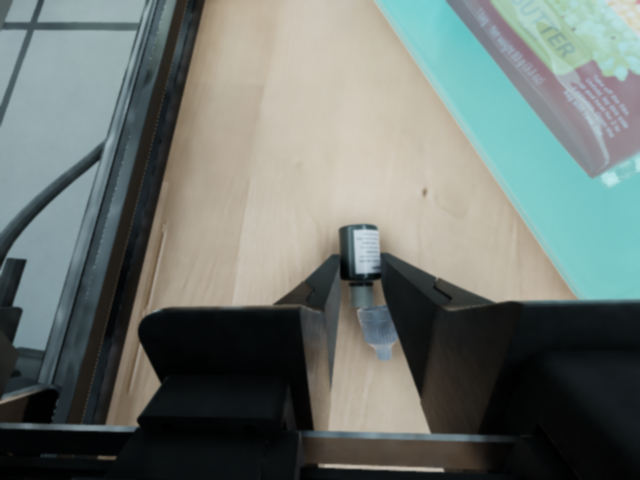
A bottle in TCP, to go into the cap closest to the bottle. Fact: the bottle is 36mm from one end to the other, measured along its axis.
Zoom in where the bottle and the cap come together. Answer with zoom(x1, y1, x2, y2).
zoom(300, 210, 430, 340)
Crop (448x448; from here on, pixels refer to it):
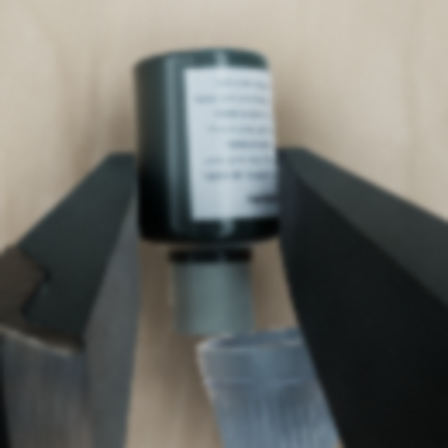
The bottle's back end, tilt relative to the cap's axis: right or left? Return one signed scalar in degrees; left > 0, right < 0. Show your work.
Leading end at [213, 329]
30 mm back along its center line: [201, 103]
If it were straight, that would be at [175, 107]
The difference has a component of 26.2 px right
At about 7.34 px/mm, that's 26.2 / 7.34 = 3.6 mm
Its back end leans asin(3.6 / 30) = 7° that way, so its leading end points left
So: -7
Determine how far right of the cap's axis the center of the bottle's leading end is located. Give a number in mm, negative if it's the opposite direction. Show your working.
Leading end at [213, 329], cap at [261, 338]
Gap along the axis ≈ 2.1 mm
Pushed straight in, it lands at [215, 345]
Its miss has a component of 45.9 px left
Scale that way ≈ 7.7 px/mm
Offset = 45.9 / 7.7 = 6.0 mm
So: -6.0
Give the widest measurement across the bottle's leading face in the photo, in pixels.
83
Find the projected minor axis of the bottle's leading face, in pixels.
13
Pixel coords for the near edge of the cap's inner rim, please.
[264, 346]
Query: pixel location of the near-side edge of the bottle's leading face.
[212, 335]
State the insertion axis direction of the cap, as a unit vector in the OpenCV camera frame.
[0.14, 0.97, -0.18]
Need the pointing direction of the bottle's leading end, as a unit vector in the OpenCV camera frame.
[0.03, 0.99, -0.13]
